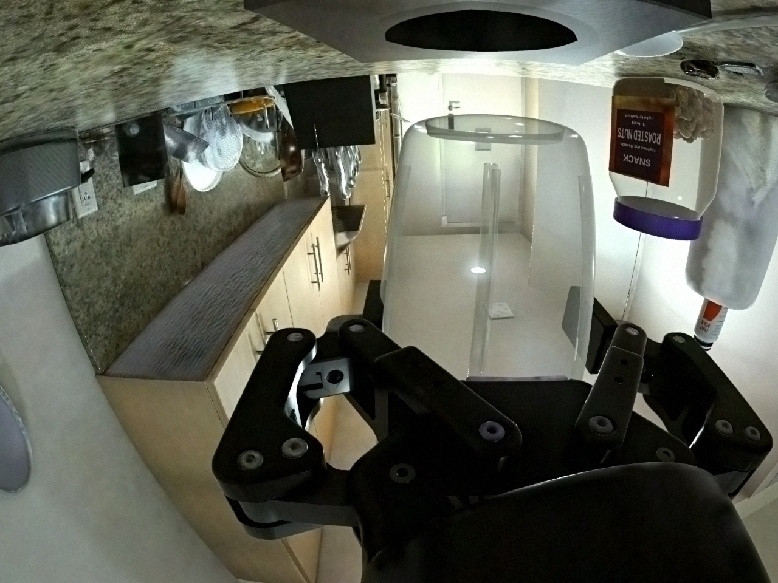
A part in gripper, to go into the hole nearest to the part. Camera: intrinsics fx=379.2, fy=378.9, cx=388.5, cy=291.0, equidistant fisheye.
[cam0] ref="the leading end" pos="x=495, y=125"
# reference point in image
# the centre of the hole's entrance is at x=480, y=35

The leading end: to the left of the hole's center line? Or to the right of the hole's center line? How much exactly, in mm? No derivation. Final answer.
4.7 mm right
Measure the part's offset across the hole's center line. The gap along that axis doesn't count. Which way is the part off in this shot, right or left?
It's off to the right.
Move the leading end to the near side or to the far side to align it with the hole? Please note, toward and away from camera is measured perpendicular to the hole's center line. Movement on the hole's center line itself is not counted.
far side
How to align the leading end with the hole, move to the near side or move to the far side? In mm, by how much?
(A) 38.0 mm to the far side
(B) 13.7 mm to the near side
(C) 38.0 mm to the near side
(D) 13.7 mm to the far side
D
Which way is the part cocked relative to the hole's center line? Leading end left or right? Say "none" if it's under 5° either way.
none
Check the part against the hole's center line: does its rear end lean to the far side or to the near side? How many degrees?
8° to the near side
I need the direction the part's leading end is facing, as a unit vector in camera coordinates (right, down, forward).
[0.00, -0.95, -0.30]
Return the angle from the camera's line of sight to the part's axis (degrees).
82
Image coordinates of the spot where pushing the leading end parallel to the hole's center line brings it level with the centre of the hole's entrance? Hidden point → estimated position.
x=492, y=28
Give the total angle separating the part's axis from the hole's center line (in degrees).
9
